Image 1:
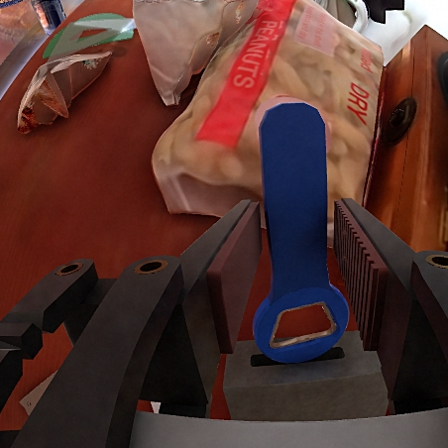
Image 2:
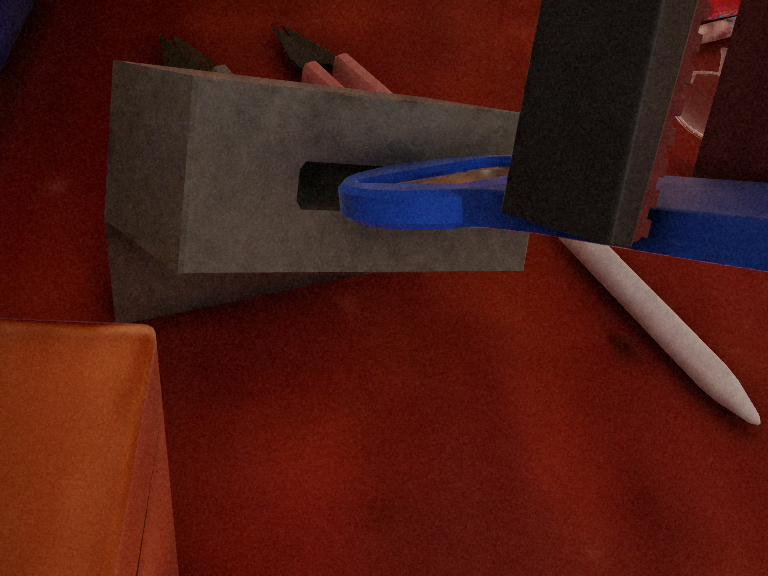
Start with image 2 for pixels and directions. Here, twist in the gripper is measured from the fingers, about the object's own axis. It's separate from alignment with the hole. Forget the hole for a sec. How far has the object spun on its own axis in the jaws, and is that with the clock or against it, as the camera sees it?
17 degrees against the clock
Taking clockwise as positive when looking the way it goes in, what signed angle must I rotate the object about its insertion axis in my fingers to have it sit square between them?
17°
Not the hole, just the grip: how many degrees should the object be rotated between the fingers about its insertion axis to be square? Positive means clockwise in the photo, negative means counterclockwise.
17°
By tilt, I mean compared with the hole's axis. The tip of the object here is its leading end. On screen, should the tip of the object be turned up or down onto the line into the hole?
up
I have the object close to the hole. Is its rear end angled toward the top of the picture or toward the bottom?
Top
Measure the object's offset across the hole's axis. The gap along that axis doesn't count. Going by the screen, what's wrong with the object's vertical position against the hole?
It's high
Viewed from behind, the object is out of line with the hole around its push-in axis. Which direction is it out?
Counterclockwise
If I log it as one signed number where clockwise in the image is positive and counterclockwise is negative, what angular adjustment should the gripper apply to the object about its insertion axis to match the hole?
11°
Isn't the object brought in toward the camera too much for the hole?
Yes
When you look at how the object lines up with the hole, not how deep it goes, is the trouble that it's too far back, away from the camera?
No
